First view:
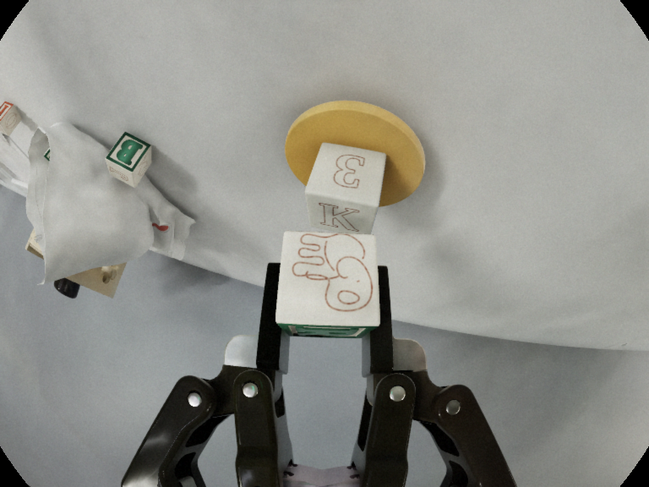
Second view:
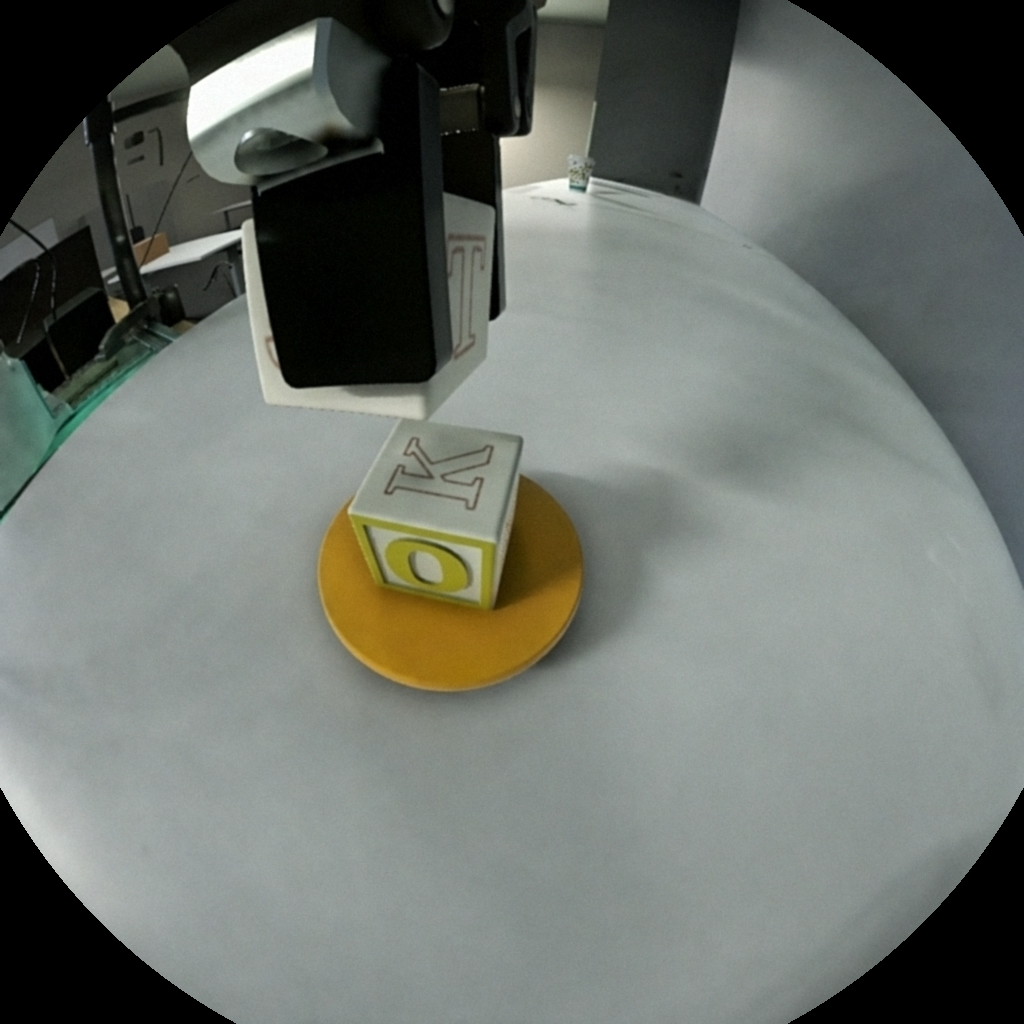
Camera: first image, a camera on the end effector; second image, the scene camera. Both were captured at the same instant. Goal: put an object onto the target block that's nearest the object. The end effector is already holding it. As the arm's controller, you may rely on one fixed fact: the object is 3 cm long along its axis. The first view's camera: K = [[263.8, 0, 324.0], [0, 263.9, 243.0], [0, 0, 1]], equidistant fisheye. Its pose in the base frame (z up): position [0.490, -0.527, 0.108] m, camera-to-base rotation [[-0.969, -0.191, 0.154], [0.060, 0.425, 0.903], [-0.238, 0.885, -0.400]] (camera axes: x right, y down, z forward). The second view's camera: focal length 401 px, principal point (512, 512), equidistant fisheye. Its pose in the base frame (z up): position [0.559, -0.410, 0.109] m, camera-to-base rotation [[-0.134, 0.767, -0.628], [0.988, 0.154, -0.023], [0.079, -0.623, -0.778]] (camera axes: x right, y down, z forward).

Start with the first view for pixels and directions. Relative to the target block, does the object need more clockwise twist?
No.

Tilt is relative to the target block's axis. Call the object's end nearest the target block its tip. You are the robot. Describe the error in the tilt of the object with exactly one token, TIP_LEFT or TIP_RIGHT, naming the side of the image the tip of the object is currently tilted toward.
TIP_LEFT

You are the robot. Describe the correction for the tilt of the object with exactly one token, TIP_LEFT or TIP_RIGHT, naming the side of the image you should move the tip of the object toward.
TIP_RIGHT

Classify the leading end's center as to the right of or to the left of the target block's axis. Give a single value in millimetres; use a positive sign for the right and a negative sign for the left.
-1.3

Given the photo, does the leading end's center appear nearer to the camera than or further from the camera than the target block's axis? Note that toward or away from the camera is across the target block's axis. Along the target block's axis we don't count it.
nearer

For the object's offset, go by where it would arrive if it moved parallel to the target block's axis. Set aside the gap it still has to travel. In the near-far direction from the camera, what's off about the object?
It's too near the camera.

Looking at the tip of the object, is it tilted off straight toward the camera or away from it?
Away

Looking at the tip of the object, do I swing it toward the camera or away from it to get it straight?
Toward
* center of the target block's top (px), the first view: (339, 217)
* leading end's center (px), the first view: (328, 251)
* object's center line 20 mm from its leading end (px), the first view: (326, 303)
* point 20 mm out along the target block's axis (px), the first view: (329, 259)
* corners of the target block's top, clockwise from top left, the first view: (303, 191), (379, 206), (369, 239), (309, 227)
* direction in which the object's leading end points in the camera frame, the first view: [0.03, -0.89, 0.46]
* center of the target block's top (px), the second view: (441, 468)
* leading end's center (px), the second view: (382, 378)
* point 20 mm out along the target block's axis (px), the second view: (436, 386)
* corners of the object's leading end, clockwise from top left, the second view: (263, 407), (355, 351), (488, 361), (429, 425)
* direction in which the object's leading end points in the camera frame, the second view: [-0.07, 0.78, 0.62]
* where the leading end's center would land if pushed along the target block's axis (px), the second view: (396, 461)
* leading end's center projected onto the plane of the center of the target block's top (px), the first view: (339, 205)
